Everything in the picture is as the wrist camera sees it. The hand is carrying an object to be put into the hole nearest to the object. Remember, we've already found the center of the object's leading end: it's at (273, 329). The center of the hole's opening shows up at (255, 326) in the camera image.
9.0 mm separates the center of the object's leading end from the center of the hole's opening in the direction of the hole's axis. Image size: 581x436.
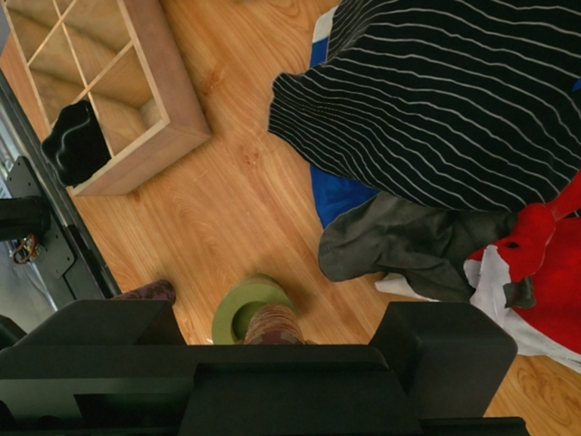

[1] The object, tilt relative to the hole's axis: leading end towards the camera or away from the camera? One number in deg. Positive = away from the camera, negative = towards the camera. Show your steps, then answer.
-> Leading end at (273, 329)
30 mm back along its center line: (274, 343)
If it were straight, that would be at (277, 344)
The difference has a component of 1.1 px towards the camera
At about 1.57 px/mm, that's 1.1 / 1.57 = 0.7 mm
Its back end leans asin(0.7 / 30) = 1° that way, so its leading end points away from the camera
Answer: +1

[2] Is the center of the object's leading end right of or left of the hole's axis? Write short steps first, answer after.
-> Leading end at (273, 329), hole at (255, 326)
Gap along the axis ≈ 9.0 mm
Pushed straight in, it lands at (272, 325)
Its miss has a component of 17.2 px right
Scale that way ≈ 1.22 px/mm
Offset = 17.2 / 1.22 = 14.1 mm
Answer: Right
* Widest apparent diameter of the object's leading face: 53 px
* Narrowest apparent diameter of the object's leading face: 49 px
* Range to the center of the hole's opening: 21.1 cm
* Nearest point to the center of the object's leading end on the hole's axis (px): (255, 330)
